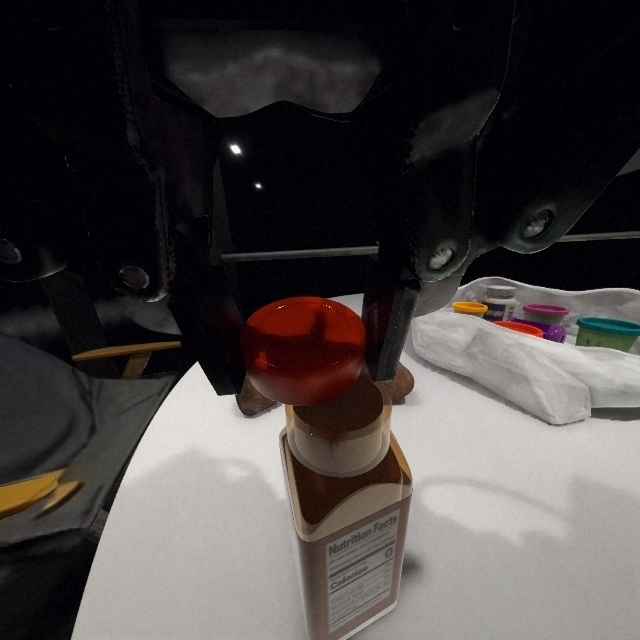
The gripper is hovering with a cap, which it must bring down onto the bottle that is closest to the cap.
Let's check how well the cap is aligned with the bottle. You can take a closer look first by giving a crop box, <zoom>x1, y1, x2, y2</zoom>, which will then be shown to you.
<zoom>190, 270, 430, 510</zoom>
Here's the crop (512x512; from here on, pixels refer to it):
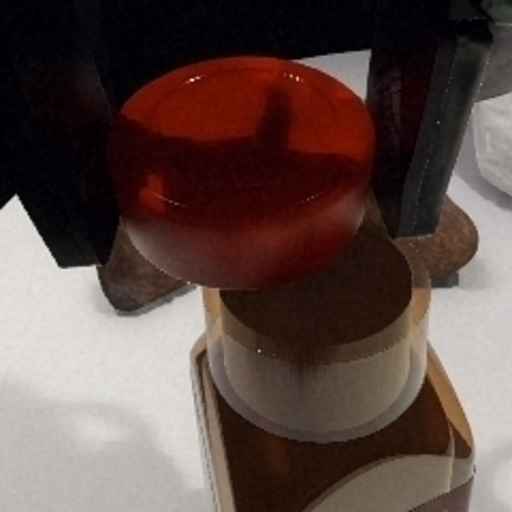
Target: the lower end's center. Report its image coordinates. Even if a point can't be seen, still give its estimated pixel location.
(245, 181)
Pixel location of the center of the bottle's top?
(313, 267)
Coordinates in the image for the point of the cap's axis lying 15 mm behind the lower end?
(241, 117)
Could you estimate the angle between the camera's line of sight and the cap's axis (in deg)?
45 degrees
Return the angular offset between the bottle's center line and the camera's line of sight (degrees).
52 degrees
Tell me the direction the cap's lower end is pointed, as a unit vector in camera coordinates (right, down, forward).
[0.00, 0.81, 0.58]
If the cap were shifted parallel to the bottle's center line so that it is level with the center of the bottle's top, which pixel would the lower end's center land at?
(249, 235)
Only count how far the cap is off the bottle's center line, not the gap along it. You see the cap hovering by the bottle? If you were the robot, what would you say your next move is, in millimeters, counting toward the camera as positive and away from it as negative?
+10.5 mm
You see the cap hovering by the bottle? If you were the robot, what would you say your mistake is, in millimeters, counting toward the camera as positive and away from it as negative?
-10.5 mm
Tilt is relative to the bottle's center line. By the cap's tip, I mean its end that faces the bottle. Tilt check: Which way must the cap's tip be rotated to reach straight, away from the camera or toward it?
The tip must be rotated 18° toward the camera.
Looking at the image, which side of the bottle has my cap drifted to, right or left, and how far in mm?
Left, 11.3 mm
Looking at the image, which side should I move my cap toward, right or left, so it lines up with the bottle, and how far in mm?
Right, 11.3 mm
